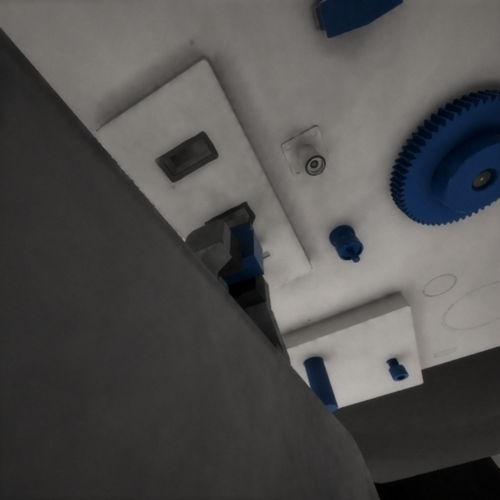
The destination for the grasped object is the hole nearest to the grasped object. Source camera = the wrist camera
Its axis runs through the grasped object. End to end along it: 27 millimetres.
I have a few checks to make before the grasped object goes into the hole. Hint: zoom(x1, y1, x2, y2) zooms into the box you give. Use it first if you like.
zoom(190, 180, 290, 280)
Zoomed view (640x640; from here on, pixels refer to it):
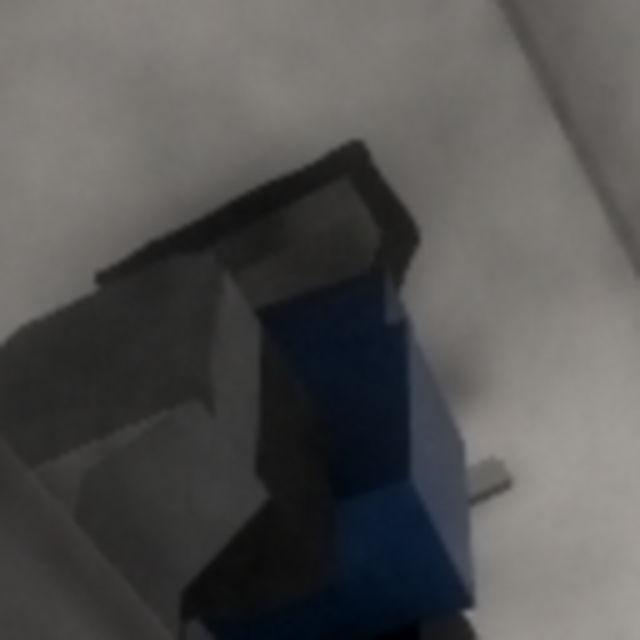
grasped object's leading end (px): (300, 339)
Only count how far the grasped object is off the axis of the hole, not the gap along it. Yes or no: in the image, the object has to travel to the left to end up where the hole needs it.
Yes
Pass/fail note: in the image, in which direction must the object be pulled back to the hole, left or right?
Left
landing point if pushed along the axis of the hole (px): (297, 304)
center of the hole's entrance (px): (271, 277)
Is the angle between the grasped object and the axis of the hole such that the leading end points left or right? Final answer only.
right
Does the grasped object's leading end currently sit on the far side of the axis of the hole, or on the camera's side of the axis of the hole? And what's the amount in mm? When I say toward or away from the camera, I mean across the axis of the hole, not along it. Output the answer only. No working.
3 mm to the far side
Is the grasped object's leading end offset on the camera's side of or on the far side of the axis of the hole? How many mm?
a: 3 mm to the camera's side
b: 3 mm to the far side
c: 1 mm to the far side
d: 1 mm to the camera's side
b
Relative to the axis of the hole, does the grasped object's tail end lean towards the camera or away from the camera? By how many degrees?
1.1° away
